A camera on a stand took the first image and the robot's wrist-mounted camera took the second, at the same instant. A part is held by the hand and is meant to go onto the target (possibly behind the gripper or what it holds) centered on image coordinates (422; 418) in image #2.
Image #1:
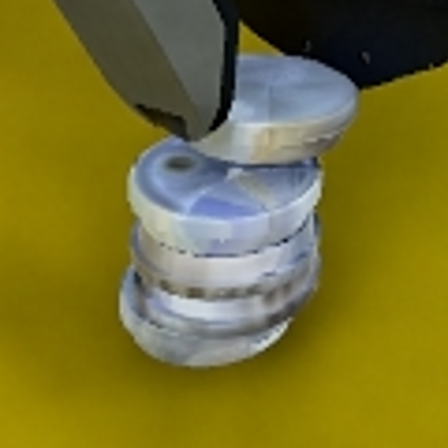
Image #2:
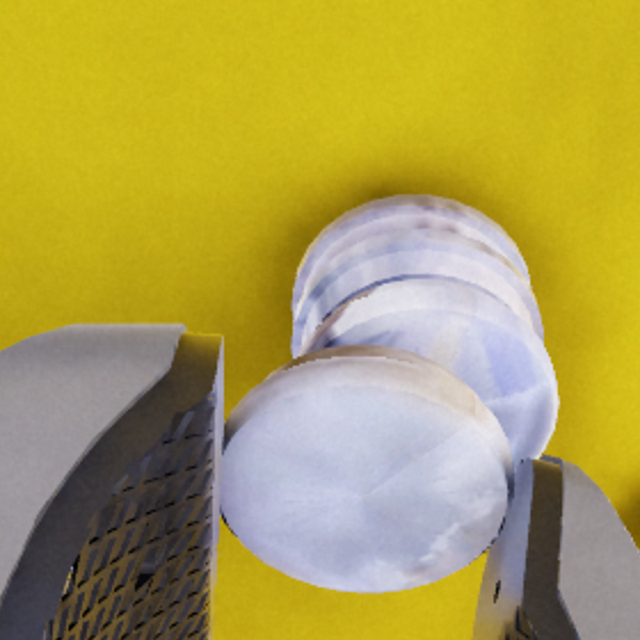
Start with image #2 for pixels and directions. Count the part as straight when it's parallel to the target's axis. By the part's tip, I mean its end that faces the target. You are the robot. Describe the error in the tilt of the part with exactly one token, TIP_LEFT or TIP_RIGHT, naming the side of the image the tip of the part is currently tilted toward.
TIP_RIGHT
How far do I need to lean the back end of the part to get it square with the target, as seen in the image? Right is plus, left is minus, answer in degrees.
3°
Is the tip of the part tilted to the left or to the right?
The tip is tilted to the right.
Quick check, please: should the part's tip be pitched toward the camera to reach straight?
No
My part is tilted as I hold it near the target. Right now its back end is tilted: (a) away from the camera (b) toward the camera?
a
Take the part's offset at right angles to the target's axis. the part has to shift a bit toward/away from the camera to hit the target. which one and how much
away, 1 mm
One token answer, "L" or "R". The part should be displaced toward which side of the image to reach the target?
R
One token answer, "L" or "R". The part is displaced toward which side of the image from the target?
L
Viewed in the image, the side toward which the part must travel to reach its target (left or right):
Right
